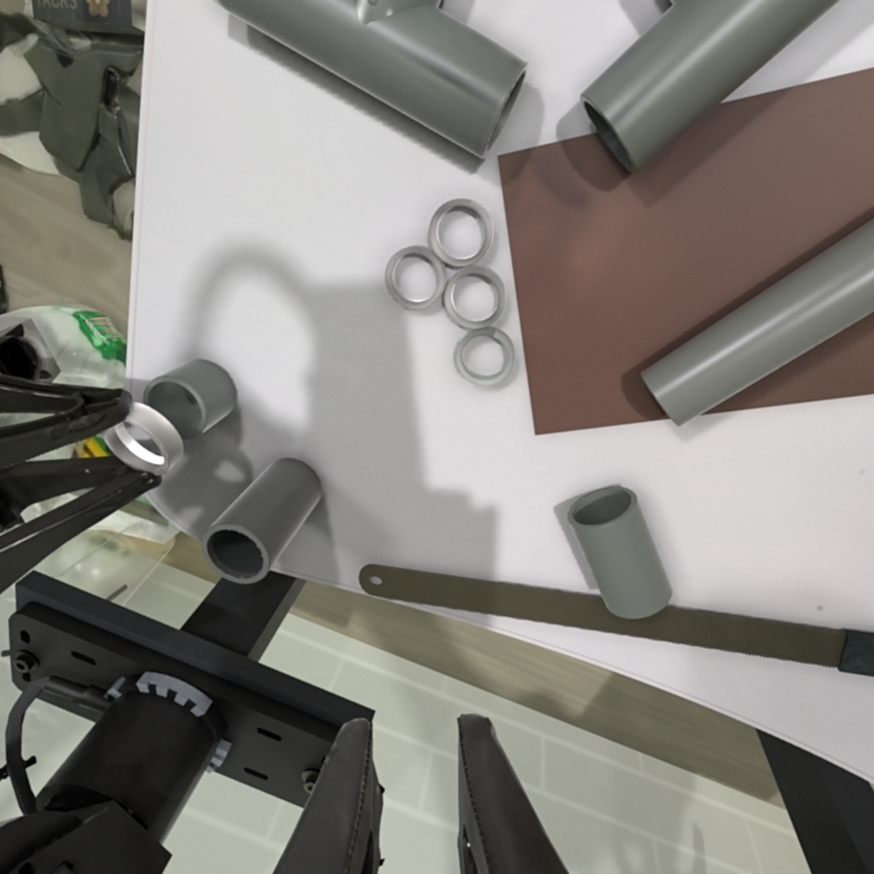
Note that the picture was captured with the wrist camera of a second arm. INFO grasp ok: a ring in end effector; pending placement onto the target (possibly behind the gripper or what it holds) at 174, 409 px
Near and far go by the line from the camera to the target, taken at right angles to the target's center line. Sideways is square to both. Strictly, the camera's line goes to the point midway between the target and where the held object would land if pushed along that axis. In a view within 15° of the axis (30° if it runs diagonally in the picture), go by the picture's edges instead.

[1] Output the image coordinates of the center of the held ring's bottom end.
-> [150, 432]

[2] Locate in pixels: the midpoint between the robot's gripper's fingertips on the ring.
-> [146, 438]

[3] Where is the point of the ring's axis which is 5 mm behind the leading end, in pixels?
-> [140, 441]

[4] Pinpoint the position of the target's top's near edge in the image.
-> [198, 394]

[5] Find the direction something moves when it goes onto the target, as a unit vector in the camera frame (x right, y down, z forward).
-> [0.18, -0.42, 0.89]

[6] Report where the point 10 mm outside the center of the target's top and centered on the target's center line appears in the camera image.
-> [157, 419]

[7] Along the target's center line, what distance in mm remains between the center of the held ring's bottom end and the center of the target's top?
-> 17.4 mm

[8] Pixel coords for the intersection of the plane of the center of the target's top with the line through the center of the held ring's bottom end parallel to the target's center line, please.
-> [180, 413]

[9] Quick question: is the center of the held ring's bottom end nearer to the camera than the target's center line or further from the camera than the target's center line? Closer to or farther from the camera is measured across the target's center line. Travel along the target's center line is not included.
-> Nearer

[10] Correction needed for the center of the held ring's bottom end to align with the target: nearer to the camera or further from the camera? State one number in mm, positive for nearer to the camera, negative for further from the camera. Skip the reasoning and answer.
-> -1.1

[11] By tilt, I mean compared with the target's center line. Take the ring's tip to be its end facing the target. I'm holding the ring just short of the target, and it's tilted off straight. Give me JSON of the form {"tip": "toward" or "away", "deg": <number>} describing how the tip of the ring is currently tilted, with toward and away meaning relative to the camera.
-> {"tip": "toward", "deg": 14}

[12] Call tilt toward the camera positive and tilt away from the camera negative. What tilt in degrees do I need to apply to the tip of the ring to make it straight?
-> -14°

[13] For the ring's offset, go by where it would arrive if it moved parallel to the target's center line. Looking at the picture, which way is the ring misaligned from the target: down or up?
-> Down

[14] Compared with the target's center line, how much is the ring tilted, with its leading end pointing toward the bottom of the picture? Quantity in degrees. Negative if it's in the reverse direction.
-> -7
